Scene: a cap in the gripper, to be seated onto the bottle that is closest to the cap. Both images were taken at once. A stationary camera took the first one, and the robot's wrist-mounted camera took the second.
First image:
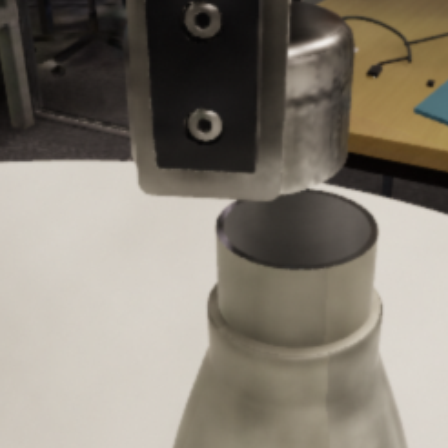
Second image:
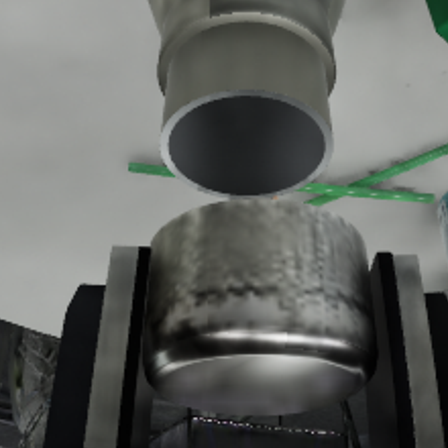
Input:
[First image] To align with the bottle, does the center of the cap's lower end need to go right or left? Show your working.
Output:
Leading end at (241, 155), bottle at (297, 224)
Gap along the axis ≈ 15.5 mm
Pushed straight on, it lands at (241, 227)
Its miss has a component of 55.5 px left
Scale that way ≈ 5.1 px/mm
Offset = 55.5 / 5.1 = 10.9 mm
=> Right

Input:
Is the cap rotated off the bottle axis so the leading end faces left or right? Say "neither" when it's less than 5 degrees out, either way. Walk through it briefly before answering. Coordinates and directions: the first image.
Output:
Leading end at (241, 155)
10 mm back along its center line: (241, 105)
If it were straight, that would be at (240, 105)
The difference has a component of 0.5 px right
At about 5.6 px/mm, that's 0.5 / 5.6 = 0.1 mm
Its rear end leans asin(0.1 / 10) = 1° that way, so its leading end points left
=> neither

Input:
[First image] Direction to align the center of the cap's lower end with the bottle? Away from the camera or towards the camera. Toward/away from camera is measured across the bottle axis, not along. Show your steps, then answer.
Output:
The first image: leading end at (241, 155), bottle at (297, 224)
The second image: leading end at (257, 253), bottle at (246, 150)
Let g be the gap along the axis, d the offset away from the first image's camera, and s the offset to the right in the first image
s ≈ -10.9 mm
In the first image it looks 12.5 mm out along the axis: 0.86 g + 0.5 d + 0.02 s = 12.5
In the second image it looks 1.9 mm across the axis (right is positive): -1.0 d - 0.06 s = 1.9
Solving: g = 15.5 mm, d = -1.2 mm
=> Away
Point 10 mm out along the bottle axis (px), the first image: (298, 179)
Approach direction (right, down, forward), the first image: [-0.03, 0.89, 0.46]
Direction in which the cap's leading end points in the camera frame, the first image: [-0.04, 0.89, 0.45]
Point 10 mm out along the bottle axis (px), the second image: (246, 195)
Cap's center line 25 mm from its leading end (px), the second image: (258, 381)
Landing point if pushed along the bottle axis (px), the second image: (256, 185)
